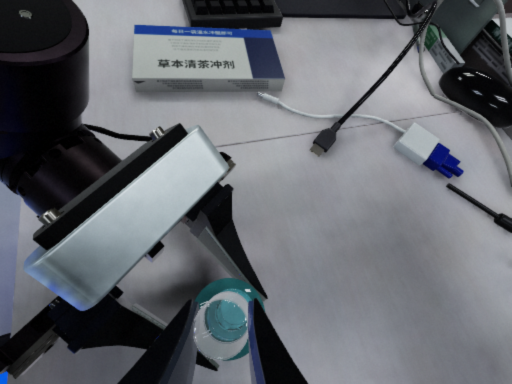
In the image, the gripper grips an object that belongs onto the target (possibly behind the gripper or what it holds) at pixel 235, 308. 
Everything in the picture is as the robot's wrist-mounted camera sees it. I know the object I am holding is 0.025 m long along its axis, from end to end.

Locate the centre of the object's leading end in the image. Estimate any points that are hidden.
[227, 317]
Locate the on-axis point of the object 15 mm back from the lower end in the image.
[223, 323]
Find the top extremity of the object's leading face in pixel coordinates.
[228, 291]
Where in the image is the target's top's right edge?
[251, 308]
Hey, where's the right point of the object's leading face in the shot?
[251, 317]
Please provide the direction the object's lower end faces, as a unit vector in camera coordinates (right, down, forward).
[-0.01, 0.27, 0.96]
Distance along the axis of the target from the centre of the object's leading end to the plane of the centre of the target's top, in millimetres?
Hard to tell from nearly end-on: about 4 to 19 mm. A look from the side would help.
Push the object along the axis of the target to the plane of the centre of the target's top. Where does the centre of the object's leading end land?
[226, 318]
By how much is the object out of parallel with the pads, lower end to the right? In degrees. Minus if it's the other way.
0
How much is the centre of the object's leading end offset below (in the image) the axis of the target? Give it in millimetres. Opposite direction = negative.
+4.5
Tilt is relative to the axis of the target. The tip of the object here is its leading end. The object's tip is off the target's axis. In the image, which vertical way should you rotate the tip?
Down
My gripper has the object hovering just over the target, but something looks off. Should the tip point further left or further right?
Further left.
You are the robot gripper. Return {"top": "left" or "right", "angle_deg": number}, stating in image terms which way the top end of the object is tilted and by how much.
{"top": "left", "angle_deg": 8}
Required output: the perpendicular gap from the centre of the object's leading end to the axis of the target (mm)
6.3
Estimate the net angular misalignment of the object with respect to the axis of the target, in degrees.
15
